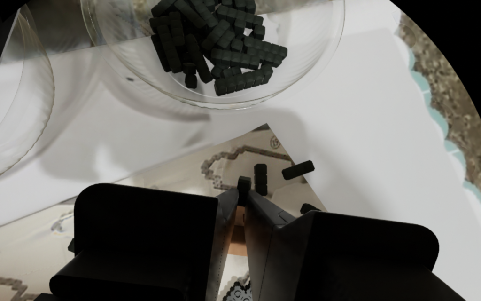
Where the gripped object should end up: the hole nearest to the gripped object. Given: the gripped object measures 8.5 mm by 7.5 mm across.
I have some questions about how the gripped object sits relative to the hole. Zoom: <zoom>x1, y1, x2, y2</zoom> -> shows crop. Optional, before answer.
<zoom>190, 160, 290, 260</zoom>
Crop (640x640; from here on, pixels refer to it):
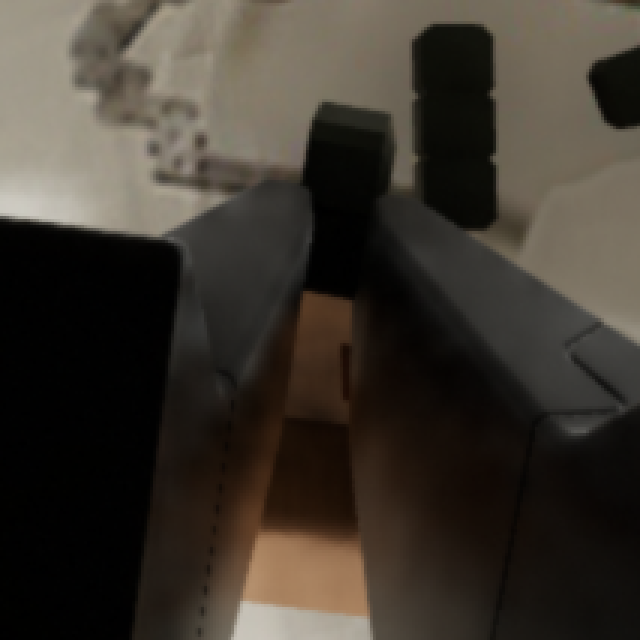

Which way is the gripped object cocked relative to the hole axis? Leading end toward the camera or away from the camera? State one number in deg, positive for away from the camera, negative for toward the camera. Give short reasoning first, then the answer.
If it were straight, the gripped object would be seen about 65° from end-on
It's seen about 65° from end-on
Its tail end leans 65 - 65 = 0°
So: 0

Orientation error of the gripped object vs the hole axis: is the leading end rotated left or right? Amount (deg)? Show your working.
Leading end at (331, 281)
10 mm back along its center line: (347, 178)
If it were straight, that would be at (348, 178)
The difference has a component of 0.6 px left
At about 11.11 px/mm, that's 0.6 / 11.11 = 0.1 mm
Its tail end leans asin(0.1 / 10) = 1° that way, so its leading end points right
So: 1 degree right

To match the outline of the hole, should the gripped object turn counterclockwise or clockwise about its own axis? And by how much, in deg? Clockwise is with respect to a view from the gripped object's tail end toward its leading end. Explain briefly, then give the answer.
Across its leading end, its midline runs from (292, 274) to (369, 289)
Matched to the hole, that would run from (292, 276) to (370, 286)
So it's rolled about 8° clockwise
So: 8 degrees counterclockwise

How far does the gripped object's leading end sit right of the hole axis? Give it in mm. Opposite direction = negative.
-6.8

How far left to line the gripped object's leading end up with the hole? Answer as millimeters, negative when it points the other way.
-6.8

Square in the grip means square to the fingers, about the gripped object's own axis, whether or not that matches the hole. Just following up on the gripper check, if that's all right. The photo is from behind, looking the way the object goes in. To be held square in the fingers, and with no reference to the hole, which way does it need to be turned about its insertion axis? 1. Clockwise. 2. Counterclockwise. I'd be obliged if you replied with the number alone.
2

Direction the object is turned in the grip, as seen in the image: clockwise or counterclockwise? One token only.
clockwise

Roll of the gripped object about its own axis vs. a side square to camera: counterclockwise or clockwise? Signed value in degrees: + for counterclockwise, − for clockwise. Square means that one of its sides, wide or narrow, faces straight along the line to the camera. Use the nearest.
-4

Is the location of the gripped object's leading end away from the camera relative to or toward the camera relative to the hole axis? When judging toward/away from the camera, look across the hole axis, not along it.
Away
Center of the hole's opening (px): (390, 377)
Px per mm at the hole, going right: 11.1

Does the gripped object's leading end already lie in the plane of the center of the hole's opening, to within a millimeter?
No
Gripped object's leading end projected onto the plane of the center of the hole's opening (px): (319, 354)
